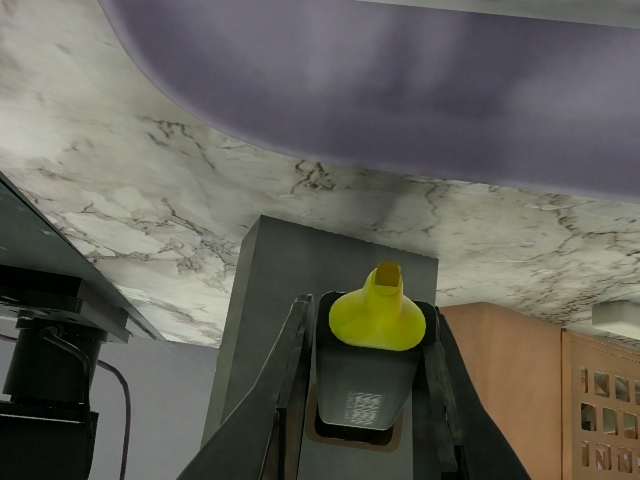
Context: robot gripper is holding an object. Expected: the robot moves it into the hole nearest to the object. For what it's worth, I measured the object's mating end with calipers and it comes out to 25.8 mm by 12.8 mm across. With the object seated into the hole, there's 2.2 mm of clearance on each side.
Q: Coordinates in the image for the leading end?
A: (356, 410)
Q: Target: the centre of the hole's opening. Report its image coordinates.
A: (355, 416)
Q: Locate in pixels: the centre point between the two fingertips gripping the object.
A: (375, 304)
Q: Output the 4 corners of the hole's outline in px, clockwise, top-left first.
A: (319, 385), (396, 398), (391, 447), (312, 435)
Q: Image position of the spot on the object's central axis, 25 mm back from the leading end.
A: (361, 387)
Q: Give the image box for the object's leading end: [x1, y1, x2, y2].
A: [320, 390, 391, 431]
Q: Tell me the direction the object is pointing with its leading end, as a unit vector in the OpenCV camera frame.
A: [-0.01, 0.54, 0.84]
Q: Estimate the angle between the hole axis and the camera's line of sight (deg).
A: 22
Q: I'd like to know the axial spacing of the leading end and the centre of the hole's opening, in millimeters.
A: 9.7
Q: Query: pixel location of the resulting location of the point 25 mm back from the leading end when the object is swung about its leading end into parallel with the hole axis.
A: (387, 412)
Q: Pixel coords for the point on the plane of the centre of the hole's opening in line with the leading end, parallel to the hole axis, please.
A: (346, 409)
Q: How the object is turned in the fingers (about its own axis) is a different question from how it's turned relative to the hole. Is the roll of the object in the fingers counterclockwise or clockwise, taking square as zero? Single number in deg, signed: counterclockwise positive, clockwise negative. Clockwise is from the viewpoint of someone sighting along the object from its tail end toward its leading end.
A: 0
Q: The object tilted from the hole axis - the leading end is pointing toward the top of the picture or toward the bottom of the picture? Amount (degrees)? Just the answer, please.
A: 15 degrees down
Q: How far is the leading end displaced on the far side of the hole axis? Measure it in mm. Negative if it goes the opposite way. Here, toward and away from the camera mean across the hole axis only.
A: -3.9
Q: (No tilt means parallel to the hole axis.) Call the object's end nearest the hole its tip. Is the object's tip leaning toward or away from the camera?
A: It's leaning away from the camera.
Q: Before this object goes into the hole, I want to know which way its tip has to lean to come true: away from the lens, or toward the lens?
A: Toward the lens
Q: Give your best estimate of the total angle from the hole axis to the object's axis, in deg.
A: 24
